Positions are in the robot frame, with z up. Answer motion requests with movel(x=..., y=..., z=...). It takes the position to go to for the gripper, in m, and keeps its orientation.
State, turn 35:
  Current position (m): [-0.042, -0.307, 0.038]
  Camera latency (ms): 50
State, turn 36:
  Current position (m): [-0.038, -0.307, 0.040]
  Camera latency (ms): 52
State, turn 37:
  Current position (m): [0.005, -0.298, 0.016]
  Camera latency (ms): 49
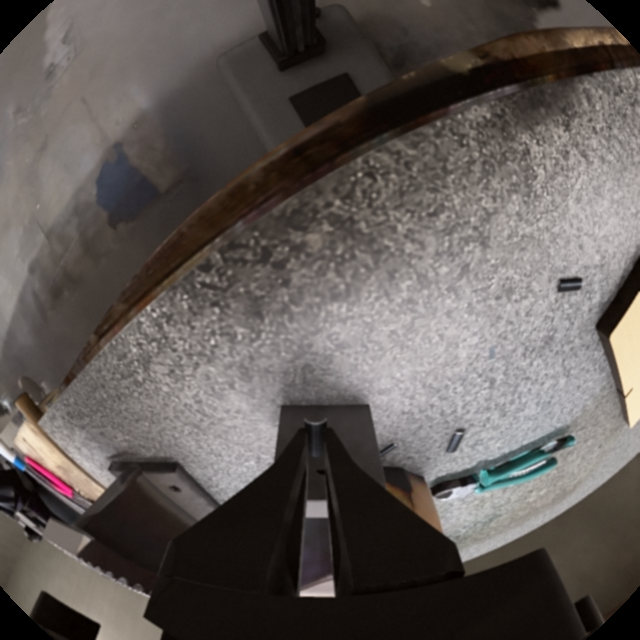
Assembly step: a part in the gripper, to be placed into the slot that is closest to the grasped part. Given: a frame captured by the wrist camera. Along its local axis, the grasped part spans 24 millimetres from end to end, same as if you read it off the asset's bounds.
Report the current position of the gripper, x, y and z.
[0.005, -0.298, 0.016]
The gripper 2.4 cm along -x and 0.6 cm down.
movel(x=-0.019, y=-0.298, z=0.010)
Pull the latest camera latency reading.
49 ms
